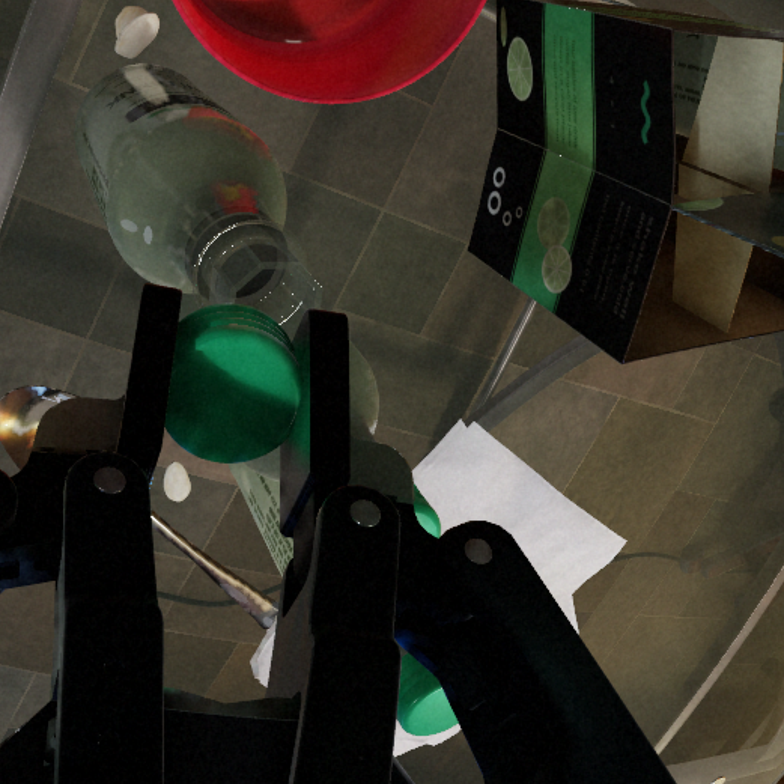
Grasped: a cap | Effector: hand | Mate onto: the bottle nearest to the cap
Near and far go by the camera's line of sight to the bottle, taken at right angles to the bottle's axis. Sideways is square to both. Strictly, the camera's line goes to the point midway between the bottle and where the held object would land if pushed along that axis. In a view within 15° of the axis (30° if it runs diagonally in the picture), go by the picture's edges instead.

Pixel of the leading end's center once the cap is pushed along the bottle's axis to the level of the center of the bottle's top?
[218, 350]
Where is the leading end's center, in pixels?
[226, 365]
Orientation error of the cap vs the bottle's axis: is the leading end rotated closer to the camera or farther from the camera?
Farther
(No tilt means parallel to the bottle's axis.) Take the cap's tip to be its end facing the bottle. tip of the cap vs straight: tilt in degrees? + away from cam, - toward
+11°
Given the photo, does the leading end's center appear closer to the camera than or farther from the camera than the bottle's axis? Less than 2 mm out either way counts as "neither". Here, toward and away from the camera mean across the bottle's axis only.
neither
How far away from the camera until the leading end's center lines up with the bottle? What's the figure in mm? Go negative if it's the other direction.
-1
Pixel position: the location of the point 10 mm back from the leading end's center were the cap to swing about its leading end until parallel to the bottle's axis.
[240, 390]
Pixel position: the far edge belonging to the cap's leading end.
[260, 418]
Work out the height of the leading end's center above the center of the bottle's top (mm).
6
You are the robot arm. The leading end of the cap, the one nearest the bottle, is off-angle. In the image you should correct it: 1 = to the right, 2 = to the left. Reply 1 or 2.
2
